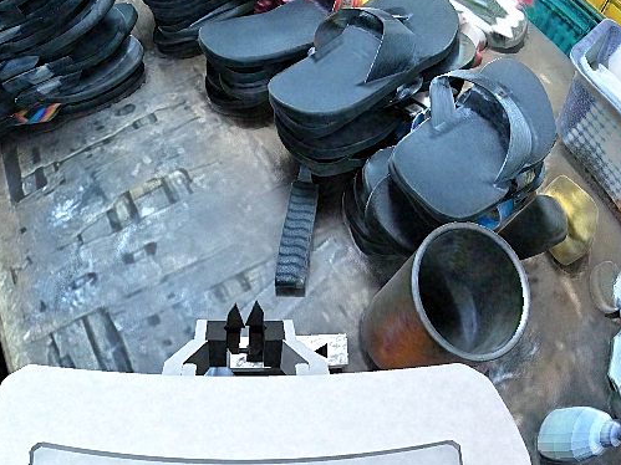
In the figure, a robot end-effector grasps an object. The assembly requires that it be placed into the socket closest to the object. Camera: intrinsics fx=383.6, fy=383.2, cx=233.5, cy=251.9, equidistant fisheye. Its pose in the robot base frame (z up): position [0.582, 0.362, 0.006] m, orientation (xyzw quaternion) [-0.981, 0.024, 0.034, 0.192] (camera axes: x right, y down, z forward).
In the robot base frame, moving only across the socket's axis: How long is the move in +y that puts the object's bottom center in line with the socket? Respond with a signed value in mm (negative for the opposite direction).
-0.7

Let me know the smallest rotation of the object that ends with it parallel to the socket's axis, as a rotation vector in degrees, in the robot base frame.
[3, -4, 0]

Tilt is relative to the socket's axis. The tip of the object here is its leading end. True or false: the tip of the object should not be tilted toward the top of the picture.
False

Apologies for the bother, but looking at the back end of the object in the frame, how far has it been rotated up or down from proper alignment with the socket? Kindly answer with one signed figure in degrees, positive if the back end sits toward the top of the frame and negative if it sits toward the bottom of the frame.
+3°

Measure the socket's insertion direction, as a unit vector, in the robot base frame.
[0.00, 0.00, -1.00]

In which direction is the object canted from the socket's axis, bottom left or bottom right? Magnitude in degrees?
Left, 3 degrees

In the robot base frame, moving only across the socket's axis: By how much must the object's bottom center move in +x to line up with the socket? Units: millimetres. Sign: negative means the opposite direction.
+13.6

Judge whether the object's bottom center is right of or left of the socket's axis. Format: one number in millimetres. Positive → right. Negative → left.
-13.6

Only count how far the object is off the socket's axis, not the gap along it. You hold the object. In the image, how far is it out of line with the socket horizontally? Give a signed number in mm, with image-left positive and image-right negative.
+13.6 mm

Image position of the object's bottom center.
(243, 351)

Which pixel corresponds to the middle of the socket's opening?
(264, 353)

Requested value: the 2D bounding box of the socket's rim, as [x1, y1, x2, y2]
[247, 343, 281, 362]

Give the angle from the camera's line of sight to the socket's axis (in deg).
7 degrees

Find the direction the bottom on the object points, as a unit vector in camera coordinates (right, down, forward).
[0.02, 0.43, 0.90]

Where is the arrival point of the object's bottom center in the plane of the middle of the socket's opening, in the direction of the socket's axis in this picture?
(244, 353)

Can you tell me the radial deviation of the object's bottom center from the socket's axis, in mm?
13.6 mm
